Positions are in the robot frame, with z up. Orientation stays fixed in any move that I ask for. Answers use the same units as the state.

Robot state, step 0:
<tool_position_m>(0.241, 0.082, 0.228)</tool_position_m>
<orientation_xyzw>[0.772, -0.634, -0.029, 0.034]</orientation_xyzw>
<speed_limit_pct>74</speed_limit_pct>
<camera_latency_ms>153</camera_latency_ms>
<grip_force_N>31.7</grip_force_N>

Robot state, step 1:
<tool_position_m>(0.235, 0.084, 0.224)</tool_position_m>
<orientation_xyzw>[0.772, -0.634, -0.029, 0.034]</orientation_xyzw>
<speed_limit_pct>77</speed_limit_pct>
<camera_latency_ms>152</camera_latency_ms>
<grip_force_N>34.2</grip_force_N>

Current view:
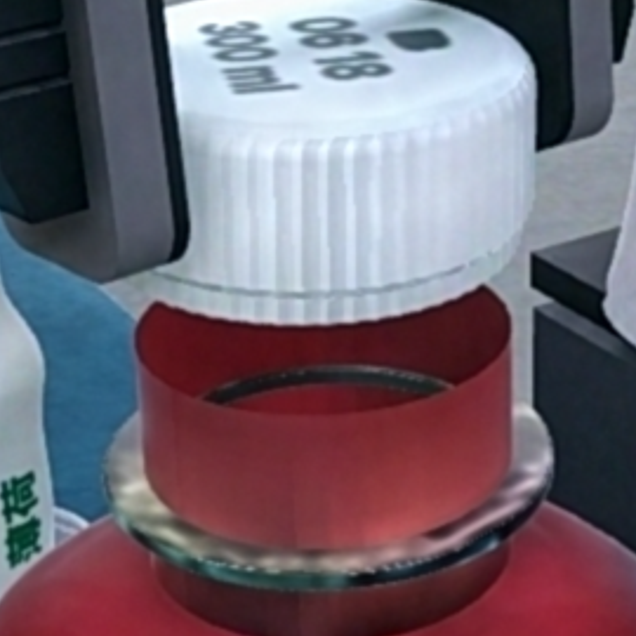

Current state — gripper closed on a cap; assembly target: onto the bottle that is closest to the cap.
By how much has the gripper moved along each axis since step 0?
(-0.006, 0.002, -0.004)
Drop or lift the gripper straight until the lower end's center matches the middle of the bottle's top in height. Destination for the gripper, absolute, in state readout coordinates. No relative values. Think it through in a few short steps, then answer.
Now at (0.235, 0.084, 0.224)
Move by (0.000, 0.000, -0.022)
x: 0.235 + 0.000 = 0.235
y: 0.084 + 0.000 = 0.084
z: 0.224 - 0.022 = 0.202
So: (0.235, 0.084, 0.202)
